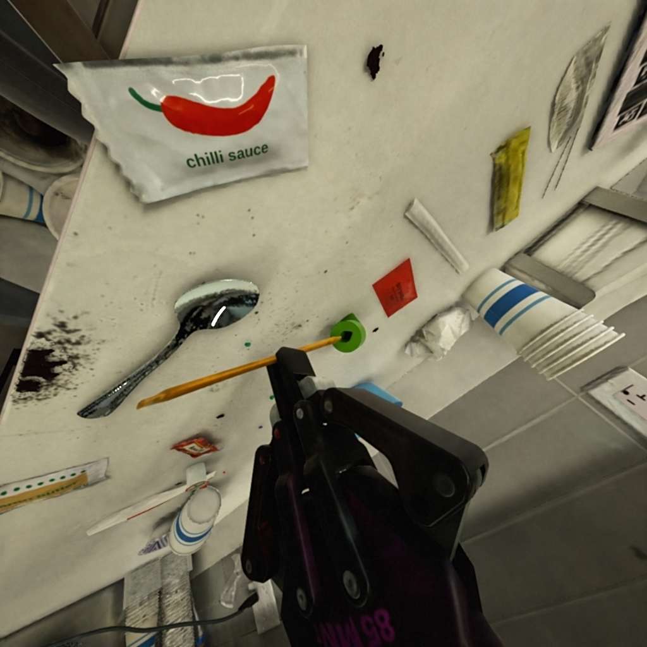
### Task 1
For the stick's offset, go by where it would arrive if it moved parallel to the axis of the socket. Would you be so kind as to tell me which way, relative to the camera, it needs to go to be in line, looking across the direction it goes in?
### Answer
Toward the camera
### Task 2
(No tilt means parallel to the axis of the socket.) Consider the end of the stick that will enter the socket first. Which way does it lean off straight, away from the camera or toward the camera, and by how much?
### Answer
Toward the camera, 10°
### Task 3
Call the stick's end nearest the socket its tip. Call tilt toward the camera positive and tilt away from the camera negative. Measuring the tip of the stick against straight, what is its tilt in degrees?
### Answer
+10°
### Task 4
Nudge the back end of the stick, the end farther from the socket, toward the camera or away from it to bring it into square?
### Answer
Toward the camera
